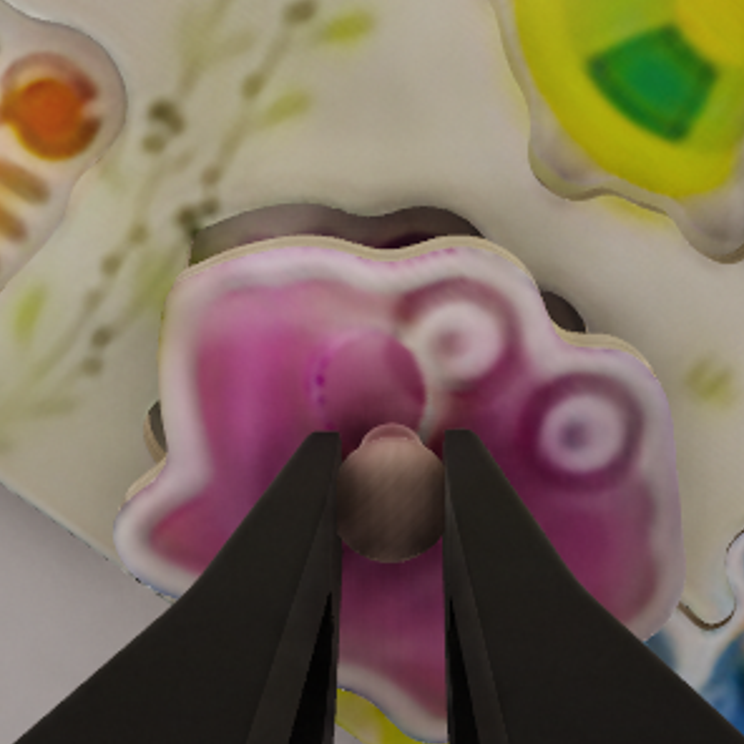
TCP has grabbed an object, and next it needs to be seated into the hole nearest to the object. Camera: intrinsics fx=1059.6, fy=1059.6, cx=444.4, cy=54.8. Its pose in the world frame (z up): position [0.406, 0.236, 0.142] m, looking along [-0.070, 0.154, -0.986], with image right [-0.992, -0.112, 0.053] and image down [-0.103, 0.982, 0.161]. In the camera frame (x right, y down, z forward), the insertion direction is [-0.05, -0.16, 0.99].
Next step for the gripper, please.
Move the object 3.0 mm to the left and 5.5 mm away from the viewer. Then push it straight in.

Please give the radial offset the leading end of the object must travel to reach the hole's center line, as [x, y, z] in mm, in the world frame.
[2.3, 5.8, 0.0]

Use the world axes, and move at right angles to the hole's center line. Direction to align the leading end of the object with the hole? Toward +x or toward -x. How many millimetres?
2.3 mm +x

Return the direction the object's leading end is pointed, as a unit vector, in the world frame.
[0.00, 0.00, -1.00]

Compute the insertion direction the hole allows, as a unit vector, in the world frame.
[0.00, 0.00, -1.00]

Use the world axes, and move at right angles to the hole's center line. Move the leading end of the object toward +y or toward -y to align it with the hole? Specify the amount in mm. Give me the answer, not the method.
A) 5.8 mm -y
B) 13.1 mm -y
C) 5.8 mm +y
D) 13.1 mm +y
C
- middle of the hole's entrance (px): (384, 396)
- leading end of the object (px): (410, 466)
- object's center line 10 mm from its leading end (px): (412, 520)
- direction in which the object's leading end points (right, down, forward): [-0.06, -0.16, 0.99]
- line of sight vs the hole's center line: 27°
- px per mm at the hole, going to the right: 7.4
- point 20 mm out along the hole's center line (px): (384, 477)
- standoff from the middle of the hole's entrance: 27.1 mm
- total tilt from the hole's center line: 0°
